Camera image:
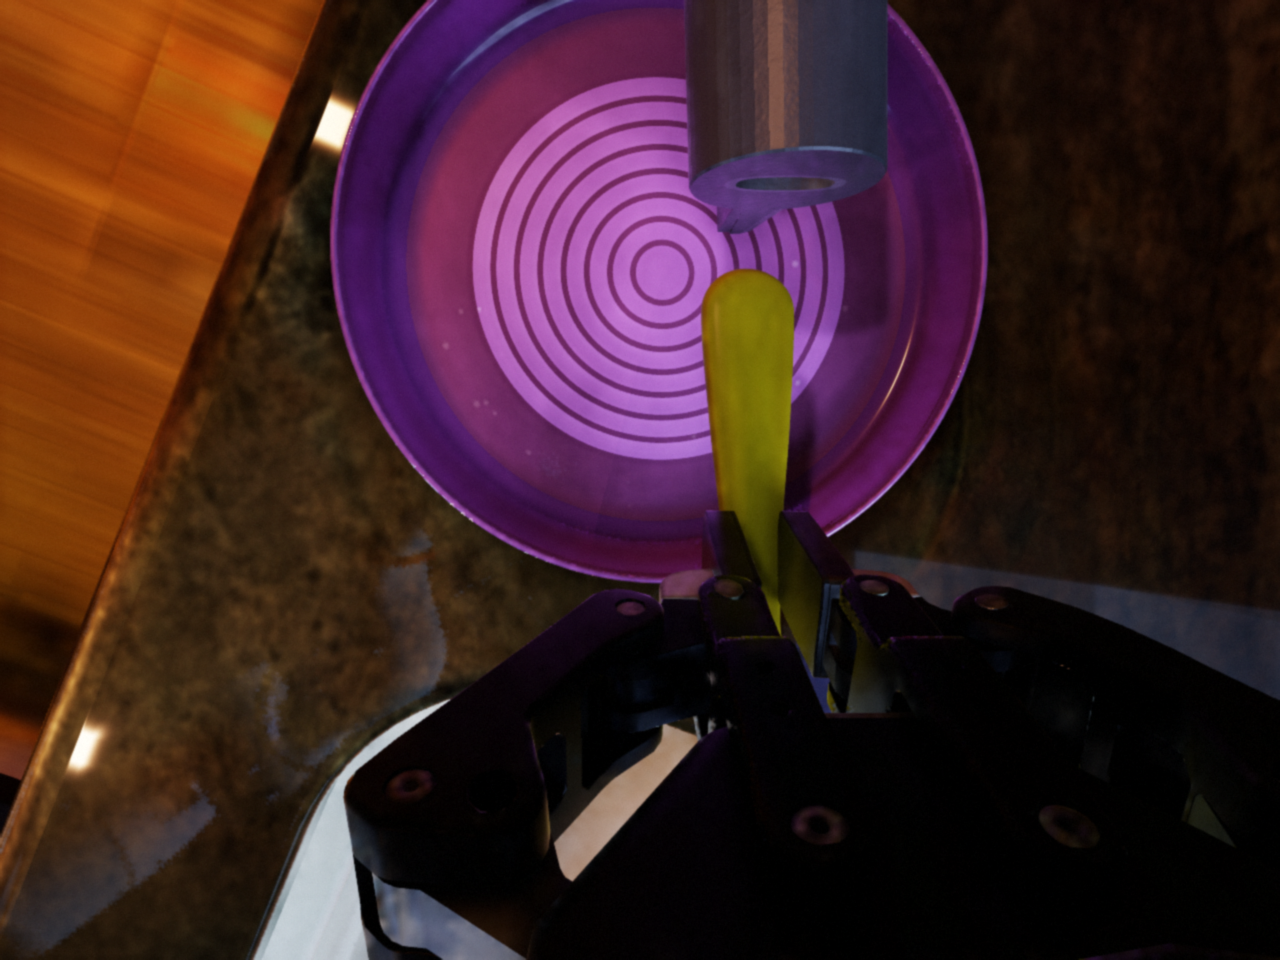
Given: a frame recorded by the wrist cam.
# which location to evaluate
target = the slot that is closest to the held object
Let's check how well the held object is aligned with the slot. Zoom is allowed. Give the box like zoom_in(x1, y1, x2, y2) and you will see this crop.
zoom_in(410, 130, 980, 700)
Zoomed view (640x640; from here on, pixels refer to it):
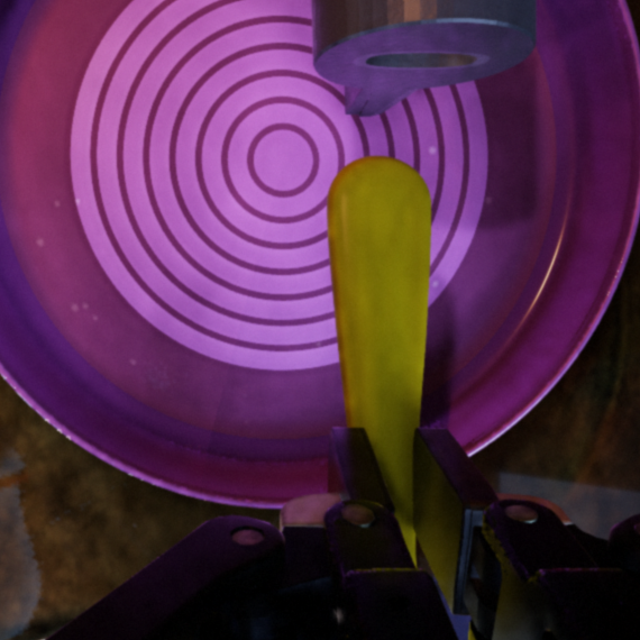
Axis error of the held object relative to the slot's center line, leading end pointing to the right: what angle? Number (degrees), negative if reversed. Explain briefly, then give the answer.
Leading end at (378, 156)
50 mm back along its center line: (380, 385)
If it were straight, that would be at (382, 384)
The difference has a component of 1.0 px to the left
At about 4.58 px/mm, that's 1.0 / 4.58 = 0.2 mm
Its tail end leans asin(0.2 / 50) = 0° that way
Answer: 0
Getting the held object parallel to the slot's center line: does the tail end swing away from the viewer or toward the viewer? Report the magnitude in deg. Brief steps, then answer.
If it were straight, the held object would be seen about 80° from end-on
It's seen about 73° from end-on
Its tail end leans 80 - 73 = 7° toward the viewer, so its leading end points away from the viewer
Answer: Away, 7°
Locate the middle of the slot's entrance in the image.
(421, 60)
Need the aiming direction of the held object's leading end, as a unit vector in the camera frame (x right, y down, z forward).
[-0.01, -1.00, 0.02]
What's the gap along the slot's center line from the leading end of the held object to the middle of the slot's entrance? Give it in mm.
19.5 mm
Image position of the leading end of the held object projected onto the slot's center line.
(422, 153)
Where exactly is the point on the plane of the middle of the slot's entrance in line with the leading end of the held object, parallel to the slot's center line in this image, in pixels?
(376, 64)
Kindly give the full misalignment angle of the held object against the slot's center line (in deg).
7°
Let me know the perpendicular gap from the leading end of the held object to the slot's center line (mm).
9.6 mm
